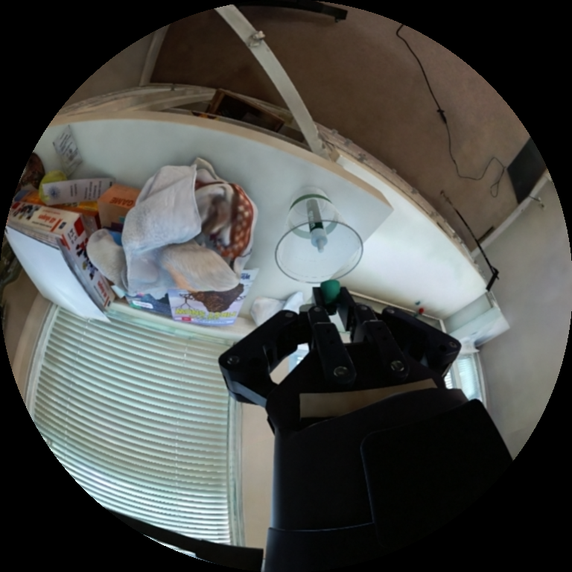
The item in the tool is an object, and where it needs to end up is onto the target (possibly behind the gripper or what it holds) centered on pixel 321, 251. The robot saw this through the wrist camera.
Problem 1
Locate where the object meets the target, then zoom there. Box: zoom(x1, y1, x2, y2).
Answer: zoom(280, 210, 390, 320)
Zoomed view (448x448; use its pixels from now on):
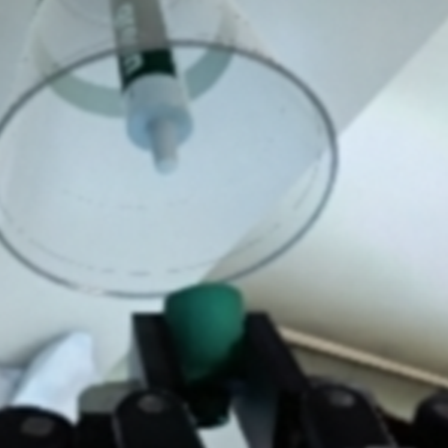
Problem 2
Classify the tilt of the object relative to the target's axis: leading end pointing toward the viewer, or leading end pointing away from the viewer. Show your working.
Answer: If it were straight, the object would be seen about 55° from end-on
It's seen about 66° from end-on
Its rear end leans 66 - 55 = 11° away from the viewer, so its leading end points toward the viewer
Final answer: Toward
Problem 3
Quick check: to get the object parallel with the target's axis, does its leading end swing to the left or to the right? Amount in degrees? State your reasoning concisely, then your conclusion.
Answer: Leading end at (202, 297)
20 mm back along its center line: (205, 388)
If it were straight, that would be at (215, 379)
The difference has a component of 11.6 px to the left
At about 4.96 px/mm, that's 11.6 / 4.96 = 2.3 mm
Its rear end leans asin(2.3 / 20) = 7° that way, so its leading end points to the right
Final answer: 7° left
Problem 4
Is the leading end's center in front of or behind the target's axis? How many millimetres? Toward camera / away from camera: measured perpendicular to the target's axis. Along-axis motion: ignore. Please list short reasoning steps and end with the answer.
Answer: Leading end at (202, 297), target at (167, 170)
Gap along the axis ≈ 41.9 mm
Pushed straight on, it lands at (176, 160)
Its miss has a component of 8.3 px toward the viewer
Scale that way ≈ 2.87 px/mm
Offset = 8.3 / 2.87 = 2.9 mm
Final answer: 2.9 mm in front
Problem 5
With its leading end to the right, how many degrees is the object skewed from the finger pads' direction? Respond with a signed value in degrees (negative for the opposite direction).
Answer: 2
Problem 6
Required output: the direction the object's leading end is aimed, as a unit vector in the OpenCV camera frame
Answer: [0.05, -0.92, 0.39]
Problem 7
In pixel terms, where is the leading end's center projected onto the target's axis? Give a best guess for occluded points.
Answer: (191, 307)
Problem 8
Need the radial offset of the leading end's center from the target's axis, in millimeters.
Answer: 3.9
